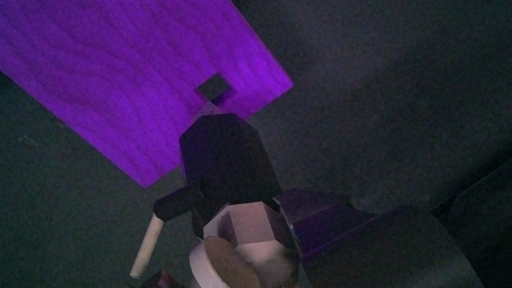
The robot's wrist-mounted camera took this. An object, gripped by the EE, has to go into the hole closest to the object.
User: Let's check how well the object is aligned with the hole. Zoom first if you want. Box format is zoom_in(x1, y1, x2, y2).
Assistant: zoom_in(130, 50, 290, 210)
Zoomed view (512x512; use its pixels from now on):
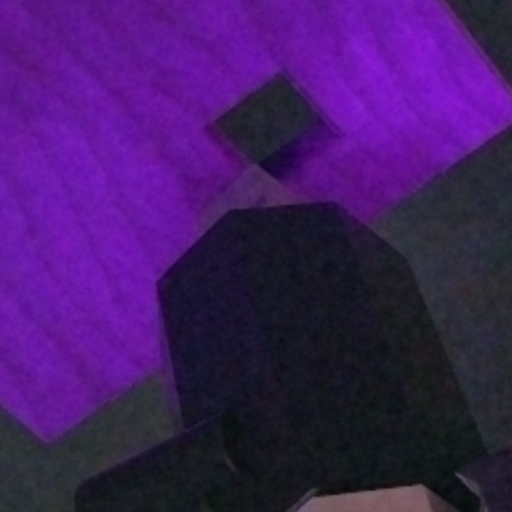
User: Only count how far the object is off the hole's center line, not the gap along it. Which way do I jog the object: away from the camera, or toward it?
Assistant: toward
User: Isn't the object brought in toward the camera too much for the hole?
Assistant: No
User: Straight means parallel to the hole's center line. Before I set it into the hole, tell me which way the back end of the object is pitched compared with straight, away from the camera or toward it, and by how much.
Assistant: Toward the camera by 4.4°
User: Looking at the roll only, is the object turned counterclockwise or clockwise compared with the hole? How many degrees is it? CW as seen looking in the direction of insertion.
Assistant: Counterclockwise, 9.2°
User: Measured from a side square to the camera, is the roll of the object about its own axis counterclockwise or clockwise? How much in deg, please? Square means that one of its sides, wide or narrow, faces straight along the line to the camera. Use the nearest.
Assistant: Counterclockwise, 32.0°
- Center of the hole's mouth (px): (271,134)
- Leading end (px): (249,199)
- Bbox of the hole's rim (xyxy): [200, 72, 341, 195]
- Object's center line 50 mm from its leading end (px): (327,463)
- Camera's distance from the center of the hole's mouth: 20.9 cm
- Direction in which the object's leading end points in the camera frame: [-0.21, -0.53, 0.82]
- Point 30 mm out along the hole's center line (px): (320,288)
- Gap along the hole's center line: 3.5 mm
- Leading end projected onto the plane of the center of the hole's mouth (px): (245,183)
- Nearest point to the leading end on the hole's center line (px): (276,151)
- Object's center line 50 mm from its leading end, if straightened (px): (333,493)
